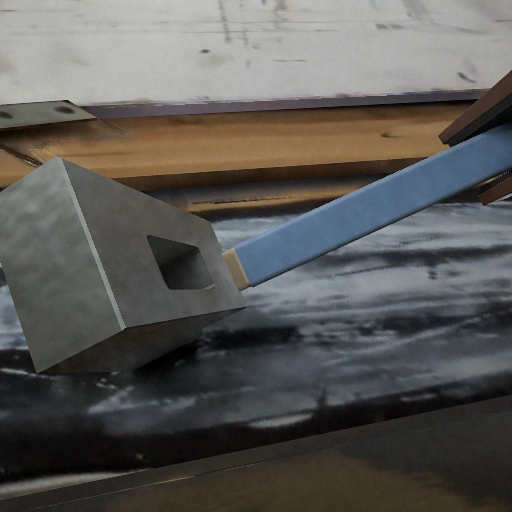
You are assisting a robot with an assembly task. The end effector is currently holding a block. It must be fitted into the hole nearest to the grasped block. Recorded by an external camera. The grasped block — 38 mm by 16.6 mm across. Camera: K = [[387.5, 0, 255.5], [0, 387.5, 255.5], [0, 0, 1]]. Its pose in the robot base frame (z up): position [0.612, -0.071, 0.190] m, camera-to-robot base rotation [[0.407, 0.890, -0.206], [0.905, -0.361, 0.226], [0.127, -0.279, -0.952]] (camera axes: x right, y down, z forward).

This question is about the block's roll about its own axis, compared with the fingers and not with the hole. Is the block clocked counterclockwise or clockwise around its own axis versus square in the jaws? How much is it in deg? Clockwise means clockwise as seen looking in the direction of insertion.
Counterclockwise, 9°
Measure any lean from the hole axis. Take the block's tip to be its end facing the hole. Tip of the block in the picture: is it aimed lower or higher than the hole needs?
higher
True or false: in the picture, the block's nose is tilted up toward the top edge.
True
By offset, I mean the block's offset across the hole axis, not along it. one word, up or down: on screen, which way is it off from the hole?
down
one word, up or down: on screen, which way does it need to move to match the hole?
up
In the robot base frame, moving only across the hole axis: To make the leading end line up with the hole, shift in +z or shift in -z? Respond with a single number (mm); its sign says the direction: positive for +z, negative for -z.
+21.9
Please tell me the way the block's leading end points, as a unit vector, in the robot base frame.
[0.00, -0.98, -0.20]
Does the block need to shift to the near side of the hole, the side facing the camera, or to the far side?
near
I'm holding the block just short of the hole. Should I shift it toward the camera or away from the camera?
I should shift it toward the camera.
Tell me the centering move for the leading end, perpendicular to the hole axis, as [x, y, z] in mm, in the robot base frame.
[-5.4, -10.3, 21.9]
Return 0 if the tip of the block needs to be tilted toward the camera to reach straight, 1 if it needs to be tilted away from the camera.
1
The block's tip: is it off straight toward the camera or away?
Toward, by 13°.
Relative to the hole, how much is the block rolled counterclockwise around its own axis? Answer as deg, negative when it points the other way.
+7
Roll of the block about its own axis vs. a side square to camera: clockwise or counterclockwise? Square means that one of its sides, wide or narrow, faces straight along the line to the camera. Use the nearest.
Clockwise
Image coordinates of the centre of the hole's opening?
(185, 265)
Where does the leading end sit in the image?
(232, 273)
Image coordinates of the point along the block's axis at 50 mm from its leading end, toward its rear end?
(344, 222)
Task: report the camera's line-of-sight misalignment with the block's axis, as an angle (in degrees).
87°
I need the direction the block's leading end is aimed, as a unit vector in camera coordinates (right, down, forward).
[-0.91, 0.41, -0.03]
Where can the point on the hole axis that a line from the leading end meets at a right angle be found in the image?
(203, 255)
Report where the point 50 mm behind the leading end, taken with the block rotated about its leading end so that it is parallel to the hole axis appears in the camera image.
(346, 215)
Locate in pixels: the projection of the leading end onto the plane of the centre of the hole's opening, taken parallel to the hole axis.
(216, 281)
